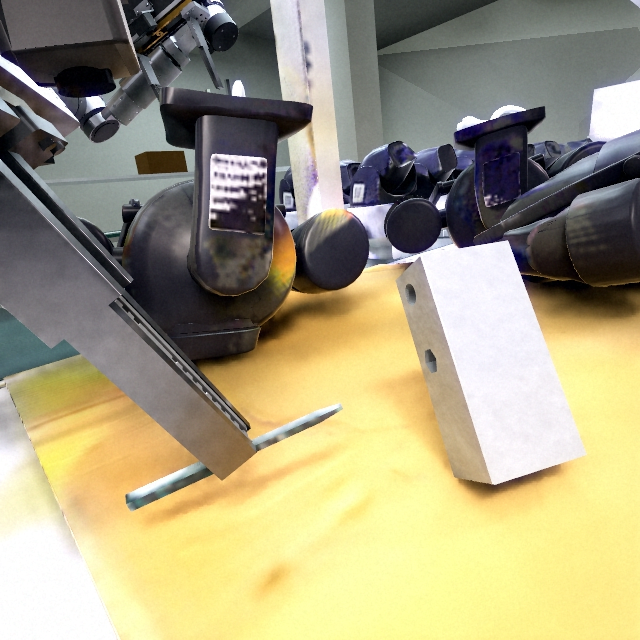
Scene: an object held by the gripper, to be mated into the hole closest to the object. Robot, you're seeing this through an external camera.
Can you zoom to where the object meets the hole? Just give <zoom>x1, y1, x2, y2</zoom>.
<zoom>170, 220, 480, 530</zoom>
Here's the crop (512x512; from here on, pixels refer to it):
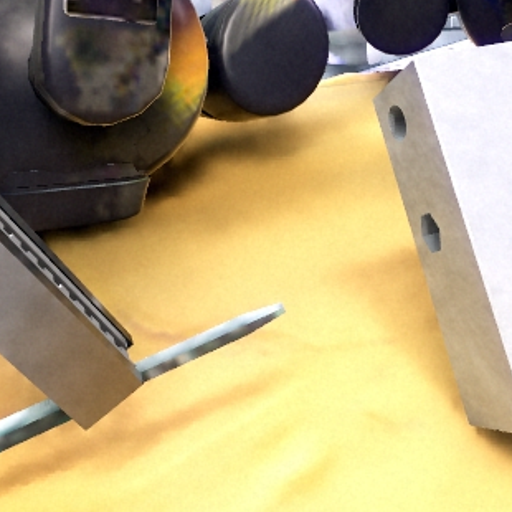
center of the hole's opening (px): (430, 232)
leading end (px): (283, 307)
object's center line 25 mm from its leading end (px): (159, 363)
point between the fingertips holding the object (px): (106, 376)
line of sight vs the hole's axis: 63°
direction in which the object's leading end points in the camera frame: [0.91, -0.38, 0.16]
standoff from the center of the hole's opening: 0.0327 m
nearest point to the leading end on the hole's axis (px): (276, 269)
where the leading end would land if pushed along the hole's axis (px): (437, 269)
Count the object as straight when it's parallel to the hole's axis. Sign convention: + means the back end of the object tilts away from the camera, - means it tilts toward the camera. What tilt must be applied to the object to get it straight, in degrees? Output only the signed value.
-6
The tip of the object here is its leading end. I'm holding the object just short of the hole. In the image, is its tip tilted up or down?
Up
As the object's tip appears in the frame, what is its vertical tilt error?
Tip tilted up
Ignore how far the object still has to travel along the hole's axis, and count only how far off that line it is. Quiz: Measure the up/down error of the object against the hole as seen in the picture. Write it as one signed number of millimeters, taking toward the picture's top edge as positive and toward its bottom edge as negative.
-7.2 mm
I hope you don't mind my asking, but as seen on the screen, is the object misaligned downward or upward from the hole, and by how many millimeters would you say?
Downward, 7.2 mm
